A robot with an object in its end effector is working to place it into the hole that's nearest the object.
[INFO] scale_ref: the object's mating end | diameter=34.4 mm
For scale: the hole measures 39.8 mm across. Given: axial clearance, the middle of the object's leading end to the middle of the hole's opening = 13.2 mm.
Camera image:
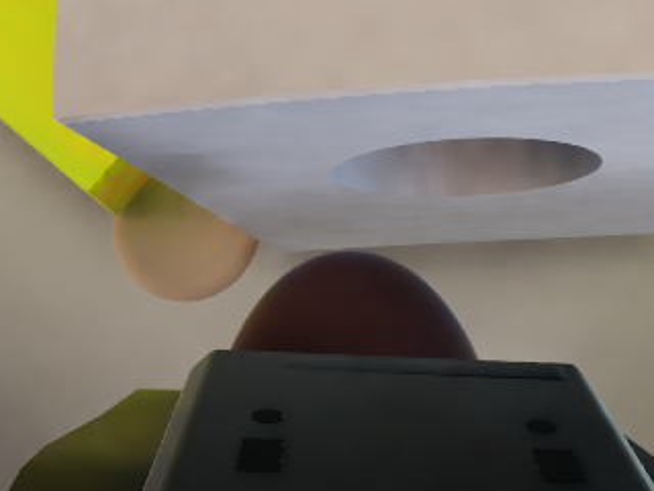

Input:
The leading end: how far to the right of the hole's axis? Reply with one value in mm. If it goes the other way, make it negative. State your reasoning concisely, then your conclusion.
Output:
Leading end at (346, 257), hole at (466, 170)
Gap along the axis ≈ 13.2 mm
Pushed straight in, it lands at (343, 163)
Its miss has a component of 122.9 px to the left
Scale that way ≈ 7.02 px/mm
Offset = 122.9 / 7.02 = 17.5 mm
Final answer: -17.5
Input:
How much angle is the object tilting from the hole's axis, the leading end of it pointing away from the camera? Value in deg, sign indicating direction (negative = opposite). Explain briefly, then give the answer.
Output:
If it were straight, the object would be seen about 83° from end-on
It's seen about 68° from end-on
Its rear end leans 83 - 68 = 15° nearer to the camera, so its leading end points further from the camera
Final answer: 15
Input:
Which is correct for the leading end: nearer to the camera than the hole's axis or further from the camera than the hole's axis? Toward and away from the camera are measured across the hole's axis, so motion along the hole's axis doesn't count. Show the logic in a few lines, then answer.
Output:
Leading end at (346, 257), hole at (466, 170)
Gap along the axis ≈ 13.2 mm
Pushed straight in, it lands at (343, 163)
Its miss has a component of 12.7 px nearer to the camera
Scale that way ≈ 1.5 px/mm
Offset = 12.7 / 1.5 = 8.5 mm
Final answer: Nearer
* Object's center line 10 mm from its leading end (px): (349, 326)
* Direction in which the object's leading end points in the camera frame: [-0.02, -0.95, 0.32]
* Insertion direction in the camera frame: [-0.03, -1.00, 0.07]
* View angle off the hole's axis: 78°
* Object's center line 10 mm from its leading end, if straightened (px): (349, 330)
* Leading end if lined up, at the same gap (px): (471, 260)
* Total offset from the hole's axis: 19.5 mm
